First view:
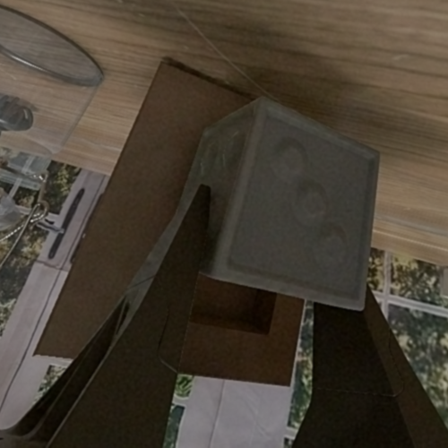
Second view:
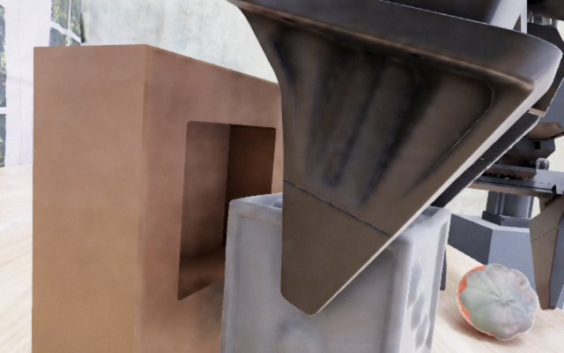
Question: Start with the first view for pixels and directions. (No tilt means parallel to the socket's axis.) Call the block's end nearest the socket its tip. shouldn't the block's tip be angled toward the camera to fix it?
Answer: no

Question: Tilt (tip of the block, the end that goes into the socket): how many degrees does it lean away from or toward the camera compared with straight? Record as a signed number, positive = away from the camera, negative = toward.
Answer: -5°

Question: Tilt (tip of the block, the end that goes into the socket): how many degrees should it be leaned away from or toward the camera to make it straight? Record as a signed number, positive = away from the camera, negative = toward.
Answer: 5°

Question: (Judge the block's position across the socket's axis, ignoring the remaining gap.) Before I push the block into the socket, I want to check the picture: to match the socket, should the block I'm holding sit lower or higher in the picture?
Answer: lower

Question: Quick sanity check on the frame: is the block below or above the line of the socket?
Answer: Above

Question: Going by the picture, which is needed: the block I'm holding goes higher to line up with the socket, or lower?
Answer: lower
